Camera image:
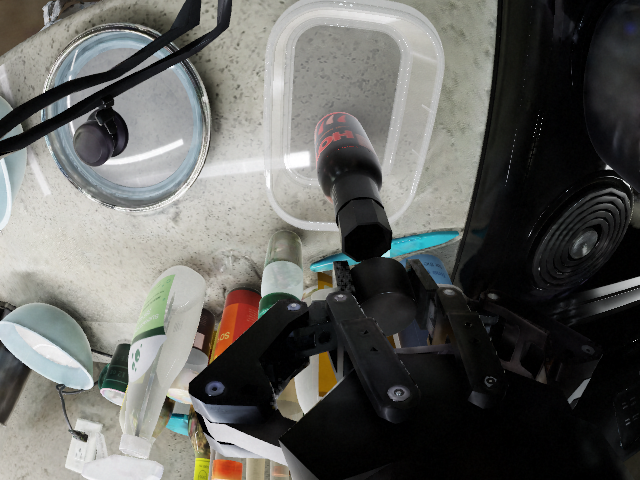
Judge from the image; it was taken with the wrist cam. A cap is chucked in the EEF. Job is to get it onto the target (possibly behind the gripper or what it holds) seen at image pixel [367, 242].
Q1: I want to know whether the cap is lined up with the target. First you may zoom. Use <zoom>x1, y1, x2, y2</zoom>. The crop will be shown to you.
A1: <zoom>260, 180, 430, 350</zoom>
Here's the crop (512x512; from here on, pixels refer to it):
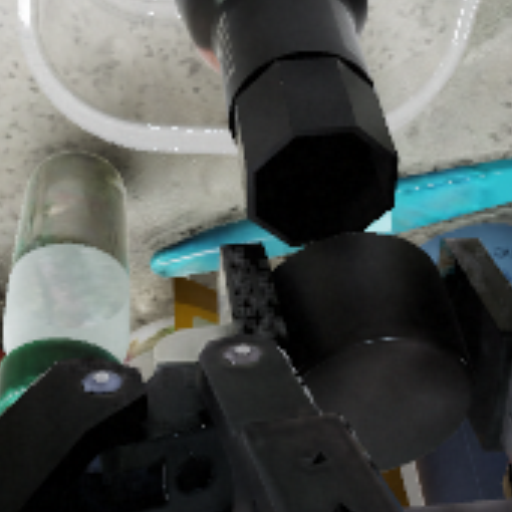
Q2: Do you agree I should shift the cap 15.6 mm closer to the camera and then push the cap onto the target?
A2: Not yet. Tilt the cap's rear end 5.9° farther from the camera, pivoting on its leading end. Then make that move, and guide it straight on.
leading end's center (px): (348, 307)
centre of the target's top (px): (322, 189)
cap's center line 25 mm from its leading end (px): (373, 410)
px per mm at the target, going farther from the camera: 4.3
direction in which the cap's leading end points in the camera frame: [-0.03, -0.55, 0.83]
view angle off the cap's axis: 42.4°
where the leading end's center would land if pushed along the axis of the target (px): (335, 250)
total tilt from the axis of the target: 5.9°
